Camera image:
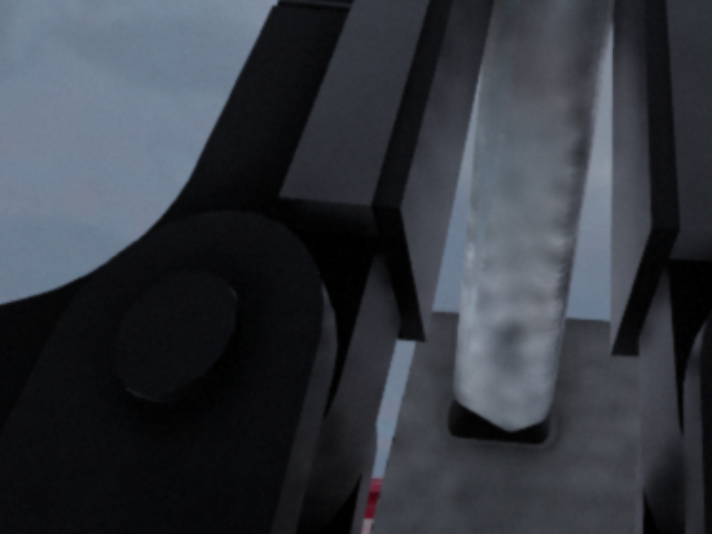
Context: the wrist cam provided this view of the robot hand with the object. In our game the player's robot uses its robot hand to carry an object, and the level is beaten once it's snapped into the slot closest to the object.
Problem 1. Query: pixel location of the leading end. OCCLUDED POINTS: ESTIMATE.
[502, 412]
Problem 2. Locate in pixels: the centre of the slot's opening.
[499, 419]
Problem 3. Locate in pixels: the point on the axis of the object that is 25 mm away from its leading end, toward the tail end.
[513, 319]
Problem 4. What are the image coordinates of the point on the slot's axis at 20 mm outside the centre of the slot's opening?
[509, 337]
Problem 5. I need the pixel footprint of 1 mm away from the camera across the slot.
6.6
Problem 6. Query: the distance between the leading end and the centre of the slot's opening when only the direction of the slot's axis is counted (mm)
1.6
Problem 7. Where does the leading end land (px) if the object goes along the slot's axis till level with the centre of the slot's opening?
[502, 419]
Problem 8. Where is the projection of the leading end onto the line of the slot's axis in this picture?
[500, 412]
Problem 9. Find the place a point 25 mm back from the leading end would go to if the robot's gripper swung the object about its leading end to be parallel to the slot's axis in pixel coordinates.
[515, 308]
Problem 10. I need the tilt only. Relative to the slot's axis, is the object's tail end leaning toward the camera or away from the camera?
Toward
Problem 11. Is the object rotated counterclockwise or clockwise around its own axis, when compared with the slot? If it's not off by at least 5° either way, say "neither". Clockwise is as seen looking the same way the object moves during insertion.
Clockwise
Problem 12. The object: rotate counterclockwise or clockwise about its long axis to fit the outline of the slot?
Counterclockwise
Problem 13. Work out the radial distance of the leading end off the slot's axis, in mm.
0.4
